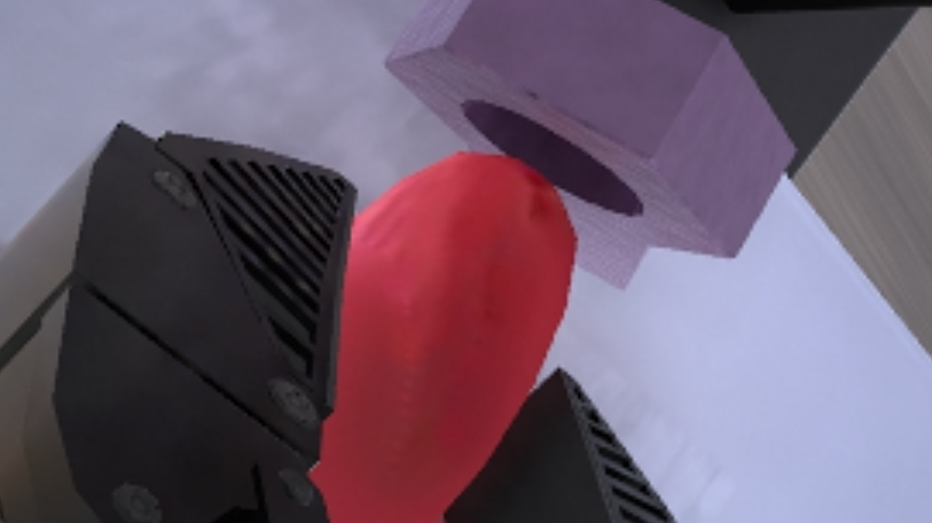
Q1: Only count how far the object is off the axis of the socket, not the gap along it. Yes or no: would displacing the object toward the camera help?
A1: No
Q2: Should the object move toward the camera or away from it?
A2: away
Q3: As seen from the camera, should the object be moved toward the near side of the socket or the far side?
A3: far
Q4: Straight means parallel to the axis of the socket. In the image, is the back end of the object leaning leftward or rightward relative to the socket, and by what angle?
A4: Leftward, 6°
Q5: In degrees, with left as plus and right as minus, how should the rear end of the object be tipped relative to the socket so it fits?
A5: -6°
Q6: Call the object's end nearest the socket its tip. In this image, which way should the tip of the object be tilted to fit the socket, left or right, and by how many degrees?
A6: Left, 6 degrees
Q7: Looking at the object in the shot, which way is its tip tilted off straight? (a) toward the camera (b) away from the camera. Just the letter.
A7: b
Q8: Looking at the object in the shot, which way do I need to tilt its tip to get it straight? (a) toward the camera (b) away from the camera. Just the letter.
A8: a
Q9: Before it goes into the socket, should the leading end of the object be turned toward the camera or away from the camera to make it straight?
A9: toward
